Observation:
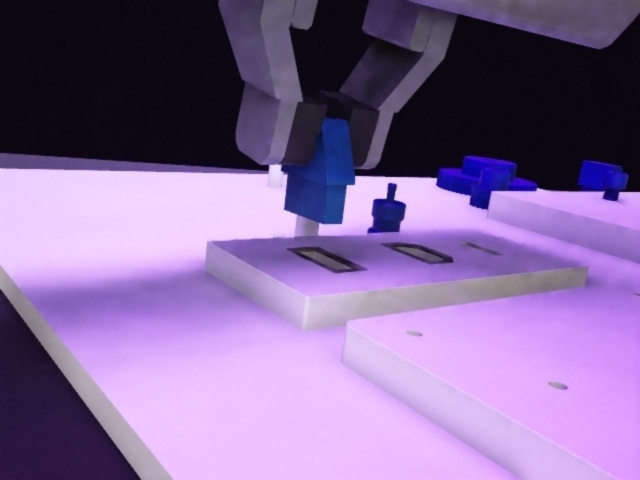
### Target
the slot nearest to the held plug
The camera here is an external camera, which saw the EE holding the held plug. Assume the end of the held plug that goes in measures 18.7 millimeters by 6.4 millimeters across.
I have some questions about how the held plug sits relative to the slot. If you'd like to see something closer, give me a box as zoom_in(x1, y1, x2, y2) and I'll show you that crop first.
zoom_in(190, 70, 400, 280)
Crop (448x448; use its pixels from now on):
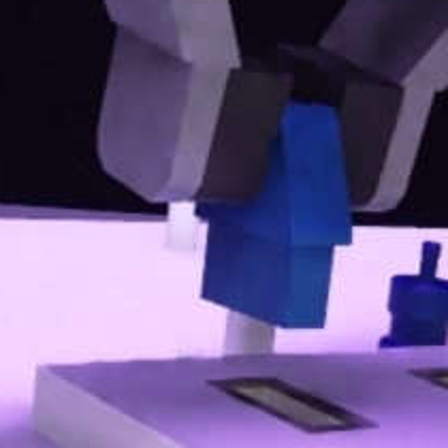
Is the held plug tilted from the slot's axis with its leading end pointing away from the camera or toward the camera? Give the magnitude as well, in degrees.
Toward, 1°
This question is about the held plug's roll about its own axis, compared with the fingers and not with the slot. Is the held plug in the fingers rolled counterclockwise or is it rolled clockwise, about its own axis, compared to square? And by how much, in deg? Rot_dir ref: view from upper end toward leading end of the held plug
Counterclockwise, 1°
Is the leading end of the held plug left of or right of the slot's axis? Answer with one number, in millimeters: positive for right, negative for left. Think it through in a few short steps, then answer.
Leading end at (260, 312), slot at (289, 403)
Gap along the axis ≈ 11.6 mm
Pushed straight in, it lands at (249, 399)
Its miss has a component of 39.3 px left
Scale that way ≈ 7.67 px/mm
Offset = 39.3 / 7.67 = 5.1 mm
Final answer: -5.1
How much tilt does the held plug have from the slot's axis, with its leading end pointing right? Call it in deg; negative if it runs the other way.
+1
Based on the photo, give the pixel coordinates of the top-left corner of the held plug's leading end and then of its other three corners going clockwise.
(199, 297), (239, 297), (325, 328), (284, 329)
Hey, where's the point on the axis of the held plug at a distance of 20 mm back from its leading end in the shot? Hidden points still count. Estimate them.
(278, 156)
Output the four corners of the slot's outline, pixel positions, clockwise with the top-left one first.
(223, 384), (268, 381), (358, 422), (312, 426)
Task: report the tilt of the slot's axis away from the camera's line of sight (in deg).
75°
